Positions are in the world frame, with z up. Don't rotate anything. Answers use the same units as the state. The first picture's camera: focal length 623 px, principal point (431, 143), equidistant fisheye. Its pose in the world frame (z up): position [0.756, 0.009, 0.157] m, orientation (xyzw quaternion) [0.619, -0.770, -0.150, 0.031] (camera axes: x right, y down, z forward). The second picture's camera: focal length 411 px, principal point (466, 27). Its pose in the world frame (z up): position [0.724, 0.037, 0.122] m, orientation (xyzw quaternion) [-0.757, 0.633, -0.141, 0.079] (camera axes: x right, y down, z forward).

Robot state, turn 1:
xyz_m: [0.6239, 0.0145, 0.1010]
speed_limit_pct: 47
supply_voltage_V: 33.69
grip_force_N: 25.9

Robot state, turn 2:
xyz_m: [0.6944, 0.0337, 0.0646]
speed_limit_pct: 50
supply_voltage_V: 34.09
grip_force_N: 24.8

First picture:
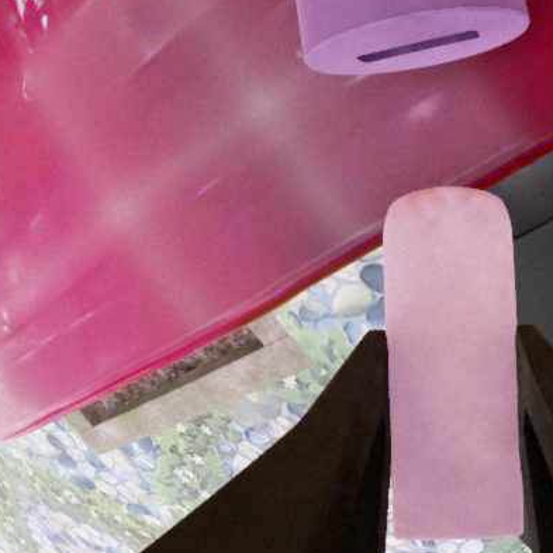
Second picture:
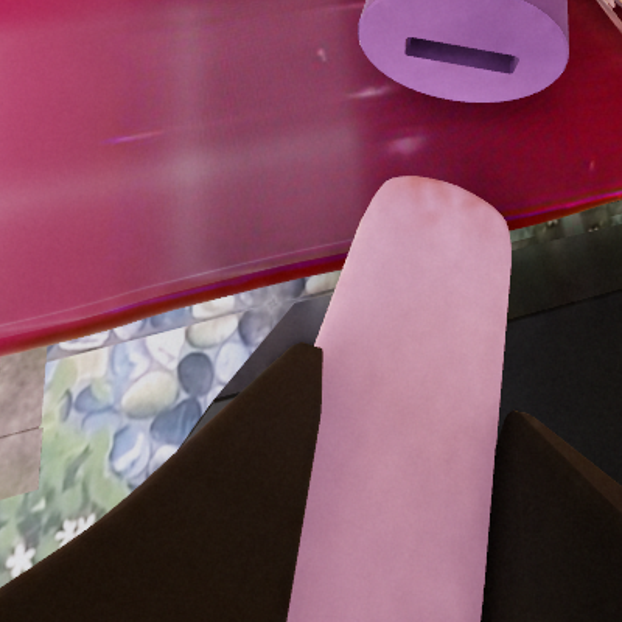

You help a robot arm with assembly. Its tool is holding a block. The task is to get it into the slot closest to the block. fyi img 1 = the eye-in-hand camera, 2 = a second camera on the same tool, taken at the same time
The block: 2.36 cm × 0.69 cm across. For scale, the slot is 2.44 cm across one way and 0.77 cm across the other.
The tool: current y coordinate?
0.0337 m

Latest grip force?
24.8 N

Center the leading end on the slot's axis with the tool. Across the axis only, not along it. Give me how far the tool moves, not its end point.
[-0.0008, 0.0008, -0.0025]
